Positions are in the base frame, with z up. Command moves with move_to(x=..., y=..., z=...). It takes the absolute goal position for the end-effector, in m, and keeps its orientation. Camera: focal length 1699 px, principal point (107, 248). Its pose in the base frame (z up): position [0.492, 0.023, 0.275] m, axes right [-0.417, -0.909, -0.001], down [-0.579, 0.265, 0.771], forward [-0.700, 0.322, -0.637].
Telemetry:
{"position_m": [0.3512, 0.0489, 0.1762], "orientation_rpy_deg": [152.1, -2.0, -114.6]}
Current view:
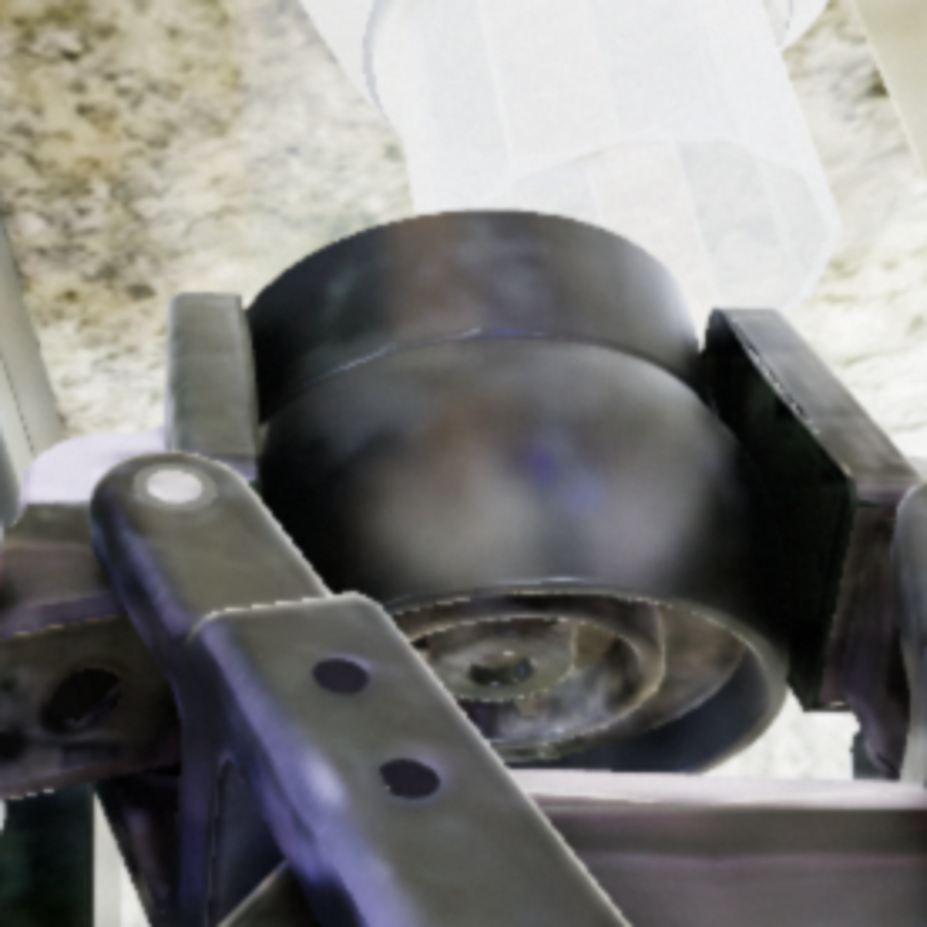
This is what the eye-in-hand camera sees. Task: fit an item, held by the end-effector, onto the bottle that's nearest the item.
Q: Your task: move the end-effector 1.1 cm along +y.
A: move_to(x=0.3512, y=0.0599, z=0.1762)

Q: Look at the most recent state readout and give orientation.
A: [152.1, -2.0, -114.6]

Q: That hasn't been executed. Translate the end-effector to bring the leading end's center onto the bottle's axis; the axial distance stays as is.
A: move_to(x=0.3492, y=0.0300, z=0.1762)
